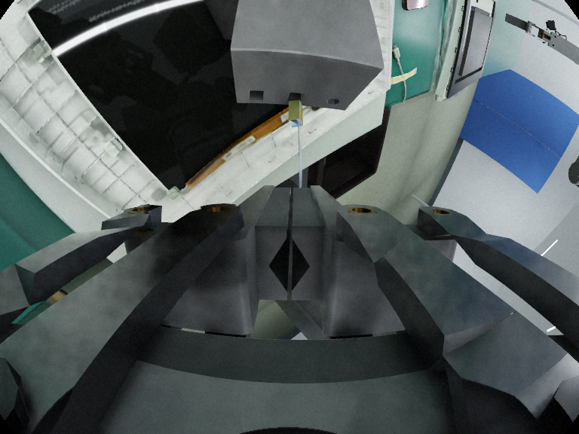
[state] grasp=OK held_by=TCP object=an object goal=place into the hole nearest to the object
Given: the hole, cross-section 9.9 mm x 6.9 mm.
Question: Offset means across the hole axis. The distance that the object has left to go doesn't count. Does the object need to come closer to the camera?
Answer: Yes.
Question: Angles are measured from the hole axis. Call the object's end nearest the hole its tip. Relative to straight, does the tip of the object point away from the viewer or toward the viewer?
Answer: away
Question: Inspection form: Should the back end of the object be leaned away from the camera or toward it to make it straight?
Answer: The back end should be leaned 5° away from the camera.
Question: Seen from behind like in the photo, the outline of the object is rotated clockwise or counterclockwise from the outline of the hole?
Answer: counterclockwise
